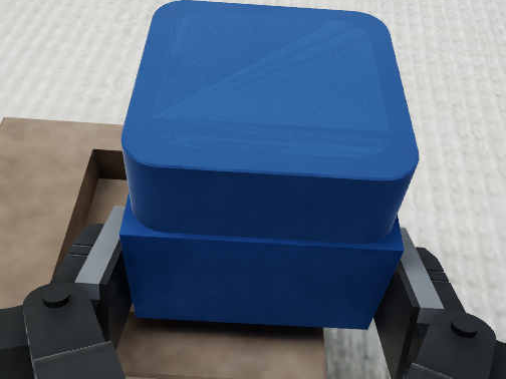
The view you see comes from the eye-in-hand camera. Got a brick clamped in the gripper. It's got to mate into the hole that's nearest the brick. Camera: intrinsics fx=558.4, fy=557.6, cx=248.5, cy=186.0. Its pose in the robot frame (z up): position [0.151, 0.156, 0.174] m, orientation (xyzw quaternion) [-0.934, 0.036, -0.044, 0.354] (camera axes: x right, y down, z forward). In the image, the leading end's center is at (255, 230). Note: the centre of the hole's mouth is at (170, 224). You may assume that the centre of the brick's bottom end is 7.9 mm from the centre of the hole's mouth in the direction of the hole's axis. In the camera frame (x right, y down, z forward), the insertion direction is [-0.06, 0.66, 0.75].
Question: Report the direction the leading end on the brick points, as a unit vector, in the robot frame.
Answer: [0.00, 0.00, -1.00]

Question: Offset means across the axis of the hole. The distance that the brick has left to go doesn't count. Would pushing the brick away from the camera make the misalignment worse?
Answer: No

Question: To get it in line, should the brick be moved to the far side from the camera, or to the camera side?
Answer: To the far side from the camera, 8.1 mm.

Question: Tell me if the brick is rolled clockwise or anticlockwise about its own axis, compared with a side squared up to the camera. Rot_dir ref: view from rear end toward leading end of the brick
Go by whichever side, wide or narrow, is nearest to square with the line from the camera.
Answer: anticlockwise

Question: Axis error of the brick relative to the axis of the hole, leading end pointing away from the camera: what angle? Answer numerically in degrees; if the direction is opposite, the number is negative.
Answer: +0.2

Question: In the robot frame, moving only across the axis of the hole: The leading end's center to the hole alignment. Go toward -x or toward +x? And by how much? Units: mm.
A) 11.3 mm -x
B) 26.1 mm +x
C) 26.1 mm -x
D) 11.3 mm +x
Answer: C

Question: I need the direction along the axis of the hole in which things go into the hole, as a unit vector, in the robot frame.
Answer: [0.00, 0.00, -1.00]

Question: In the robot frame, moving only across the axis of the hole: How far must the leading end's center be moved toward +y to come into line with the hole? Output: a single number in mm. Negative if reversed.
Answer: +9.7

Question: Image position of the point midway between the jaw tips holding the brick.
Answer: (257, 248)

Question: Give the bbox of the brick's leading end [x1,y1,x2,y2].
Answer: [135, 151, 369, 330]

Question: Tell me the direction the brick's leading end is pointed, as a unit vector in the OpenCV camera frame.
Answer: [-0.06, 0.66, 0.75]

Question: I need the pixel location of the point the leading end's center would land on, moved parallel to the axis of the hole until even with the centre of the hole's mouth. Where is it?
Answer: (253, 245)

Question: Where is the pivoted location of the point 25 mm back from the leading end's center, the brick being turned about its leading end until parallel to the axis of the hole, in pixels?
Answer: (261, 174)
